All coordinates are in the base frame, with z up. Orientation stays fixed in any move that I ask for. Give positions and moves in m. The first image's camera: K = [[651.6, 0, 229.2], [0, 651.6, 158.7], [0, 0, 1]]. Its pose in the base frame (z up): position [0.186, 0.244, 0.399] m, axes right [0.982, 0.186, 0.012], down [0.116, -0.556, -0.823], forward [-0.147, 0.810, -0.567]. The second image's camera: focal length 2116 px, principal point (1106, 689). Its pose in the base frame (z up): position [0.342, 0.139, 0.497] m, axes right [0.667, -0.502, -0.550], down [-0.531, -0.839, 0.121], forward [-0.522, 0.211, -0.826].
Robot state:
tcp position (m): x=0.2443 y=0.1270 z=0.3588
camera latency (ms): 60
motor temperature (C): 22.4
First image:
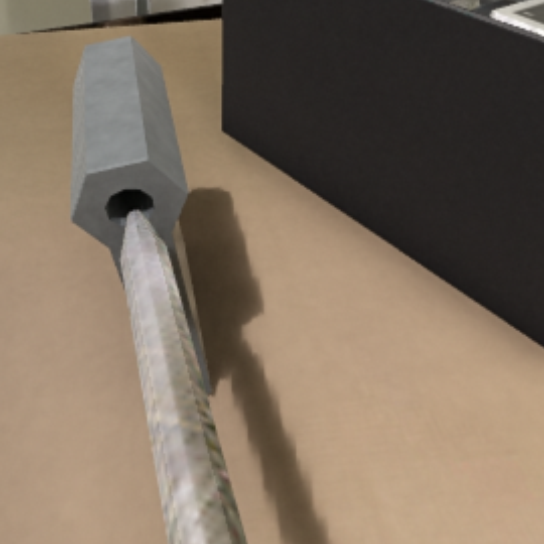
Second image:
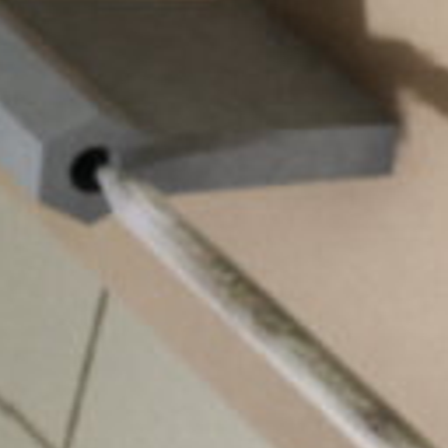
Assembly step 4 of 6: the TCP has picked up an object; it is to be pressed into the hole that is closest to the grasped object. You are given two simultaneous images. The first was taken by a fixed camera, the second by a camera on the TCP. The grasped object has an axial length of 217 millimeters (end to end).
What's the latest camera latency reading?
60 ms
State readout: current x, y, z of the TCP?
x=0.2443 y=0.1270 z=0.3588
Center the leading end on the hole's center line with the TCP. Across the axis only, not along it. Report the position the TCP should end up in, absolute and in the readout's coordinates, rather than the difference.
x=0.2438 y=0.1268 z=0.3589
